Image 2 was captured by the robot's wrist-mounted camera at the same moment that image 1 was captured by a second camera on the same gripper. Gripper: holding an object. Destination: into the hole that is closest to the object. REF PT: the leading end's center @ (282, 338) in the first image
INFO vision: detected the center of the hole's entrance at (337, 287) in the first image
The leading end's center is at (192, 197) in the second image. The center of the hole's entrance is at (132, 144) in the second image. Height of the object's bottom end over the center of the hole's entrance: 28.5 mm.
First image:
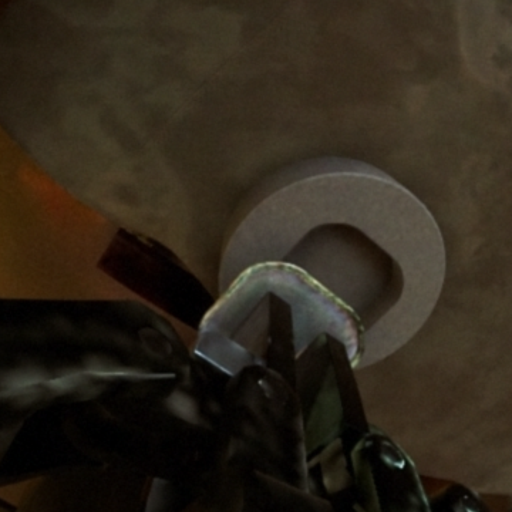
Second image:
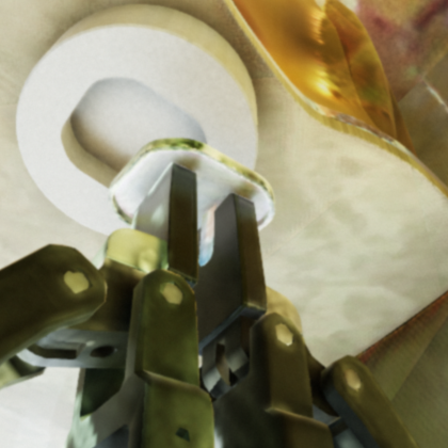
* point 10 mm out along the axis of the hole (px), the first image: (344, 303)
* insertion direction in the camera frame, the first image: [-0.10, -0.26, 0.96]
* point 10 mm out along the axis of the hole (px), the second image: (127, 160)
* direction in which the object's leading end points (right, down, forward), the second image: [0.10, -0.63, 0.77]
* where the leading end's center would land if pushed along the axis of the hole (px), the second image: (199, 145)
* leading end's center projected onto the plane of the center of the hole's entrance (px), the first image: (274, 286)

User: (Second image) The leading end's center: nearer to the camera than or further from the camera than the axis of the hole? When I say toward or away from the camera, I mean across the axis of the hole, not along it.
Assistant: nearer

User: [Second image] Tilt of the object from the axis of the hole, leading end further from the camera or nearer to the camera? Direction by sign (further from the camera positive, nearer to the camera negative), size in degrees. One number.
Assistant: -12.7

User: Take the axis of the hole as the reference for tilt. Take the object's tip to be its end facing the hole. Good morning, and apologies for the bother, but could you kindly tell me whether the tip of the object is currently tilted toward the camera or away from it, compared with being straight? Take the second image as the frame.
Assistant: Toward

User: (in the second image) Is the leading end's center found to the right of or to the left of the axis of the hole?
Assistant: right

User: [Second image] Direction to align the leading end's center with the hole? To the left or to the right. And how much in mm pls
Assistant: 20 mm left
